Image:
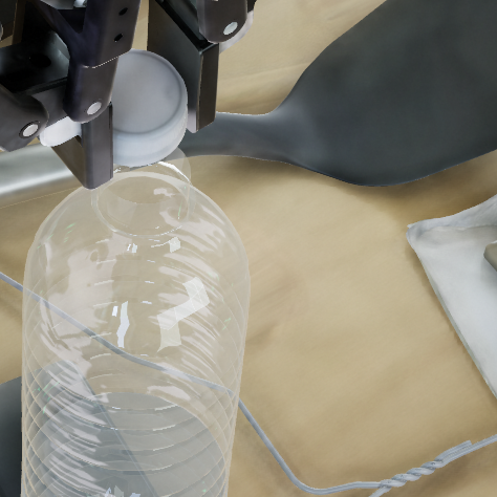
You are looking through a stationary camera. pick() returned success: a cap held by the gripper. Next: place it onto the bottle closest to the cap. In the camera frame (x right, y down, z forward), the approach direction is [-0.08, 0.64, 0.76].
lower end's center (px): (130, 117)
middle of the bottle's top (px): (143, 194)
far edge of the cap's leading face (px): (134, 69)
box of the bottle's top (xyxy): [90, 155, 196, 234]
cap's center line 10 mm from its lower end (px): (133, 97)
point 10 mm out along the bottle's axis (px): (144, 168)
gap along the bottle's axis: 28.3 mm
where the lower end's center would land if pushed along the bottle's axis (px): (127, 192)
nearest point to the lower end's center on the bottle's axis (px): (147, 119)
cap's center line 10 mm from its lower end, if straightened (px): (132, 90)
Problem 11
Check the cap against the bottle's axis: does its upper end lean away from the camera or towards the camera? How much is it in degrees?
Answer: towards, 13°
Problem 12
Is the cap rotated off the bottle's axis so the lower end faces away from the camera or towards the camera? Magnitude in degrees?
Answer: away, 13°
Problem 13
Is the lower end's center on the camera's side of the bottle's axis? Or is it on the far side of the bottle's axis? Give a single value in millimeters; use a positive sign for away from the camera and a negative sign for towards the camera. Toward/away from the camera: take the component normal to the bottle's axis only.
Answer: +0.4
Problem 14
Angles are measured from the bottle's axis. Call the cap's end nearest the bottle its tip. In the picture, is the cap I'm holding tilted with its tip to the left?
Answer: Yes
